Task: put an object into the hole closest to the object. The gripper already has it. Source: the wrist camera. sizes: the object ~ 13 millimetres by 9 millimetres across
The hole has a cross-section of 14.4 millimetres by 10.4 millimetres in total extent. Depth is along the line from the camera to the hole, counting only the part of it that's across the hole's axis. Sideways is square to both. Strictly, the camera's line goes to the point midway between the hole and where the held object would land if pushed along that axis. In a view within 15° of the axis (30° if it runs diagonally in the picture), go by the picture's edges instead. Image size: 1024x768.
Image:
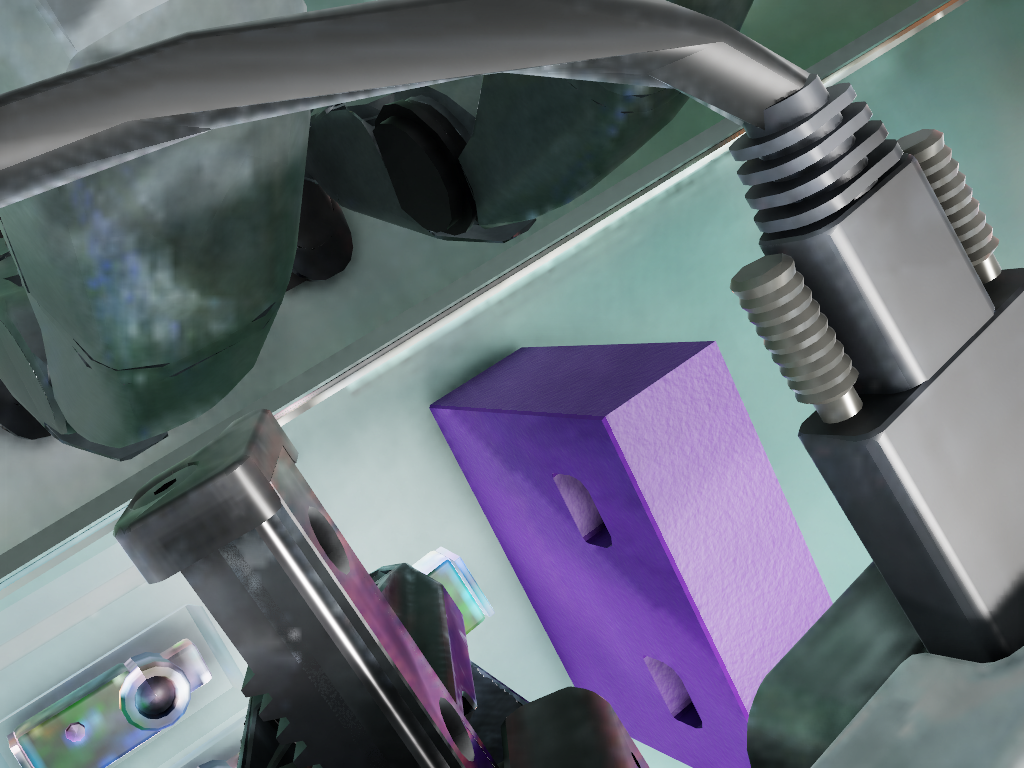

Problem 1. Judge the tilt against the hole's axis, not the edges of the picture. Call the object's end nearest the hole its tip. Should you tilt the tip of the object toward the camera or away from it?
away
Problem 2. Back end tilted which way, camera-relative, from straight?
Away from the camera.
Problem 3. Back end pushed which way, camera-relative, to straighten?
Toward the camera.
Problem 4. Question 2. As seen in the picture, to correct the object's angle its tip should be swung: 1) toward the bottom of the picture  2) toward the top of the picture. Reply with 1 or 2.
1
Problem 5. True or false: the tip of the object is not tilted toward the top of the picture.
False
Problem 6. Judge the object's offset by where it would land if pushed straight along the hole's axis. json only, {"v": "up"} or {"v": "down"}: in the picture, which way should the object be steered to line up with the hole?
{"v": "down"}
